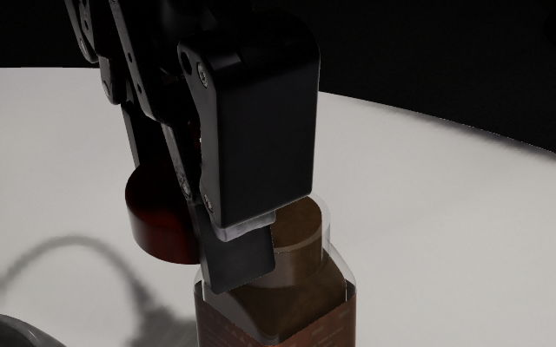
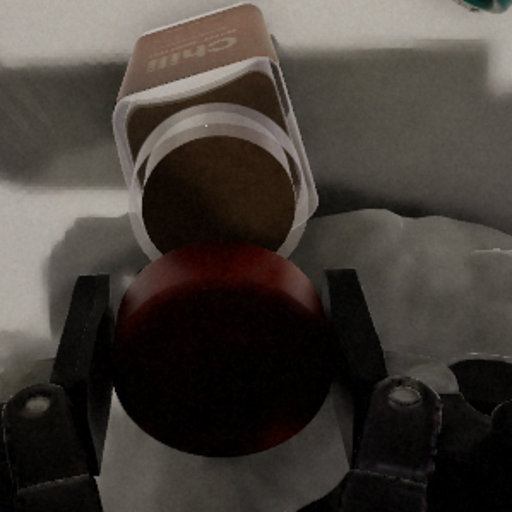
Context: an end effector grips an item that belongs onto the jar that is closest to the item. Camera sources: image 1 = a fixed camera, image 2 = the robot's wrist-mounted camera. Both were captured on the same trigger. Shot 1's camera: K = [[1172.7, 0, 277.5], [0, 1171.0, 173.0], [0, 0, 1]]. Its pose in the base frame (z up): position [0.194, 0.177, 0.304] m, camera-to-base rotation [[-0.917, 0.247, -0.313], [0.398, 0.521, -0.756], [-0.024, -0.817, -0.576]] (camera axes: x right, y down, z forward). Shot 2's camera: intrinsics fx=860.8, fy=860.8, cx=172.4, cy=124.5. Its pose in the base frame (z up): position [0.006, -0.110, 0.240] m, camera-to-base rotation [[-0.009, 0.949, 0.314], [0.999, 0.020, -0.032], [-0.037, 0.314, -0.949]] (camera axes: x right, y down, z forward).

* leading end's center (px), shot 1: (200, 218)
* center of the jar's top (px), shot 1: (272, 216)
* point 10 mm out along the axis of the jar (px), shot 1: (271, 191)
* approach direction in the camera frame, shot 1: [0.02, 0.82, 0.58]
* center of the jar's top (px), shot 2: (218, 208)
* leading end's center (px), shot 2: (220, 329)
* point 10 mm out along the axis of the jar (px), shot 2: (219, 228)
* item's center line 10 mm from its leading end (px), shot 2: (221, 359)
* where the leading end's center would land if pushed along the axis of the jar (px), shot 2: (219, 310)
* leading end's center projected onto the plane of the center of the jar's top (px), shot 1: (202, 237)
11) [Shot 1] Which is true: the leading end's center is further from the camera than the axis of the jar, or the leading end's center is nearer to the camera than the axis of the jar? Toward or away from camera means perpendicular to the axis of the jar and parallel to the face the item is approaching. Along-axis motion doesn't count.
nearer
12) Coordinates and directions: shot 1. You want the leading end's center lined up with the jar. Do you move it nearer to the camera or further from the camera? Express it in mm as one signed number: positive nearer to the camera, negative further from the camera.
-9.3
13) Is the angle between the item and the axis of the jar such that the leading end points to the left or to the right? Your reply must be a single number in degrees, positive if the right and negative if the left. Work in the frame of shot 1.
4.2
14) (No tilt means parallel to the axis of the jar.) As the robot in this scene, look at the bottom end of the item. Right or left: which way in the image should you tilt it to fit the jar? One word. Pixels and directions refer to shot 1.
left
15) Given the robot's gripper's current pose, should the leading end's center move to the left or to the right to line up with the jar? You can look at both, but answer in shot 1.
right
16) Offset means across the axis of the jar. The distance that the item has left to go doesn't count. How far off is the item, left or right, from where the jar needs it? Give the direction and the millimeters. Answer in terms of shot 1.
22.8 mm left
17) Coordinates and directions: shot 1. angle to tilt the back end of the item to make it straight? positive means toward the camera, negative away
-1.5°
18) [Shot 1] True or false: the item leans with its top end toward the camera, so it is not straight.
True
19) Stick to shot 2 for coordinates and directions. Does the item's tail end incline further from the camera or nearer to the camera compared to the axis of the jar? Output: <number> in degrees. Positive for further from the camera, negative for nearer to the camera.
4.5
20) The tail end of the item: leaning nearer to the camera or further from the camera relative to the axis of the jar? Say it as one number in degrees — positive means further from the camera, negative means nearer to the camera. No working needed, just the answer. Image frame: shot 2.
4.5
